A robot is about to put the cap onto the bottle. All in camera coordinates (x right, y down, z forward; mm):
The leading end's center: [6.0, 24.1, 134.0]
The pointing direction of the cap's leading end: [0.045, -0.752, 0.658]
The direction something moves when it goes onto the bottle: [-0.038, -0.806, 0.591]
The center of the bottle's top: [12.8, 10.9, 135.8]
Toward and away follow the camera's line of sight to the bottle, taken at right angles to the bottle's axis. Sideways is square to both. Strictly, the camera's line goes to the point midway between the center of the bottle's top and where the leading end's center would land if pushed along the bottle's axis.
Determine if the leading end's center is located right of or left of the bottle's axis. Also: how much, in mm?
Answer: left, 7.9 mm
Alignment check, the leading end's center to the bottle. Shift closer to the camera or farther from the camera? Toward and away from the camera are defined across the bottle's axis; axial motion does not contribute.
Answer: closer
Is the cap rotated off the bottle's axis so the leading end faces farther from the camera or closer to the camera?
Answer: farther
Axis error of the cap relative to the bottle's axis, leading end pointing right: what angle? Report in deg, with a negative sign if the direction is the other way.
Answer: 4
